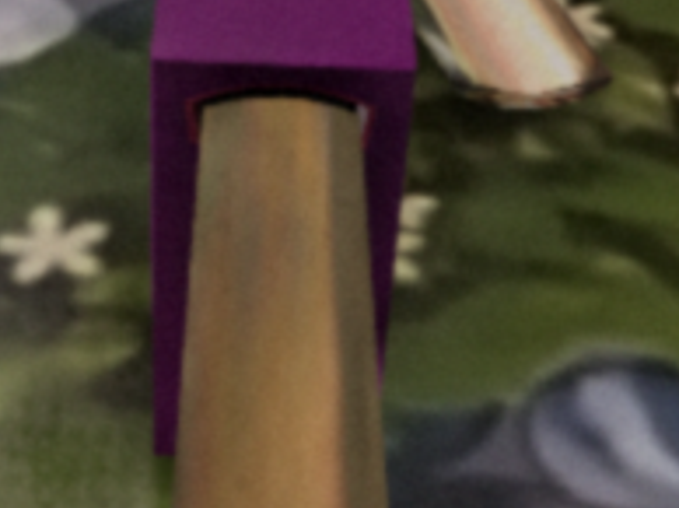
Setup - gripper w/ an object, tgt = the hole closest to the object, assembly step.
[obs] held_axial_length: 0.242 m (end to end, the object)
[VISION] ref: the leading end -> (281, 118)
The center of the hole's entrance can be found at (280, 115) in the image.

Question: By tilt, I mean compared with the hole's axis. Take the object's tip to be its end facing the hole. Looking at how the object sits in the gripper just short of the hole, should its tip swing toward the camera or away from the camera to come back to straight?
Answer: Its tip should swing 5° toward the camera.
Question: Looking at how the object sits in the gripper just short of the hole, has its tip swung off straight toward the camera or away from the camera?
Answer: Its tip has swung 5° away from the camera.
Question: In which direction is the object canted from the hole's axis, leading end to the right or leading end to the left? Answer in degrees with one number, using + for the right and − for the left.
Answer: 0
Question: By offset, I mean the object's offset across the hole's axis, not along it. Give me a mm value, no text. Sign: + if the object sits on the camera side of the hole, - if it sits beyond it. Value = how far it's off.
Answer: 3
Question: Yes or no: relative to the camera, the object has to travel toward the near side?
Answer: No
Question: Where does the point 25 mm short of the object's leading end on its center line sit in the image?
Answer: (281, 218)
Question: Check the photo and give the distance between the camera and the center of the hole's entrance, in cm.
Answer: 24.3 cm
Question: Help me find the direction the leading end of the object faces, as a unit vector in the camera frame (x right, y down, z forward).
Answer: [-0.03, -0.56, 0.83]
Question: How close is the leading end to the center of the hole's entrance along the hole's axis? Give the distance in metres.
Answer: 0.005 m
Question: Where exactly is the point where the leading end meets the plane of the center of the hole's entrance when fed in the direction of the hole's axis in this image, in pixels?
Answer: (281, 99)
